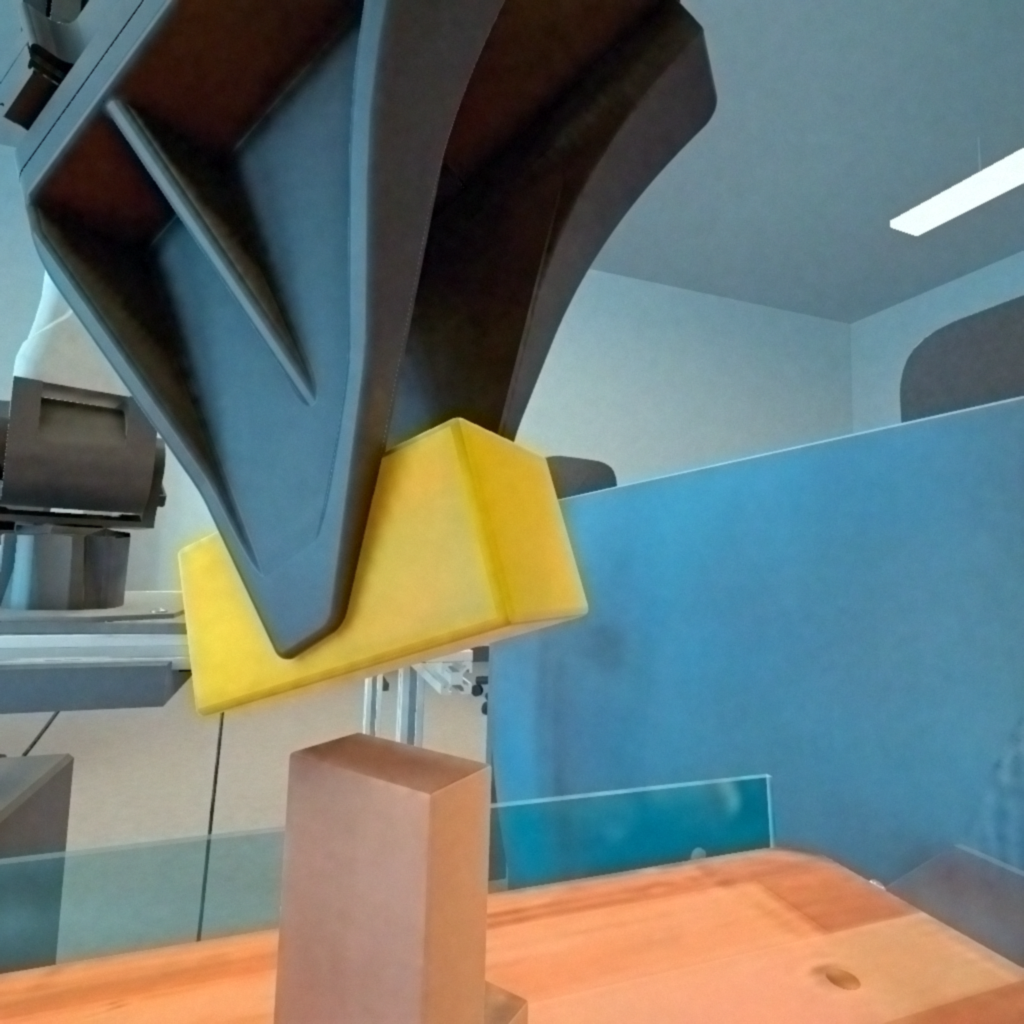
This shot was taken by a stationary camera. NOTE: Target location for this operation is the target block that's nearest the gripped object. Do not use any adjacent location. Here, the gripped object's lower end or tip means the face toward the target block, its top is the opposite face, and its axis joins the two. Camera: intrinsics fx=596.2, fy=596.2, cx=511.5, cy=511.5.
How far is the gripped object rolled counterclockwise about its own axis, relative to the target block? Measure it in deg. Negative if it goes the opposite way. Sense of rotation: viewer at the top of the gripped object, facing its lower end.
4
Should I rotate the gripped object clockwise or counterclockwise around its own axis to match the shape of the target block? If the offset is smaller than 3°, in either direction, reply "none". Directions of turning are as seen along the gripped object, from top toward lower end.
Clockwise
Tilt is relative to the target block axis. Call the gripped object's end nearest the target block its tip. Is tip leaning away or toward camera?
toward
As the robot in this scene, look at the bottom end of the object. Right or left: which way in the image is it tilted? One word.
right
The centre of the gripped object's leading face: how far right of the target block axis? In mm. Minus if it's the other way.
0
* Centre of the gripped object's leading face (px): (394, 665)
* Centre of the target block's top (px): (391, 757)
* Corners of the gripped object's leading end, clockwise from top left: (192, 719), (512, 624), (593, 613), (325, 690)
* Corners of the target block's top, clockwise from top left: (289, 752), (359, 730), (495, 762), (434, 793)
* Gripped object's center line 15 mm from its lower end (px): (376, 576)
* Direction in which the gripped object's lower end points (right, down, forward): [0.25, 0.94, -0.24]
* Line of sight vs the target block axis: 73°
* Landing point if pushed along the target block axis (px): (390, 757)
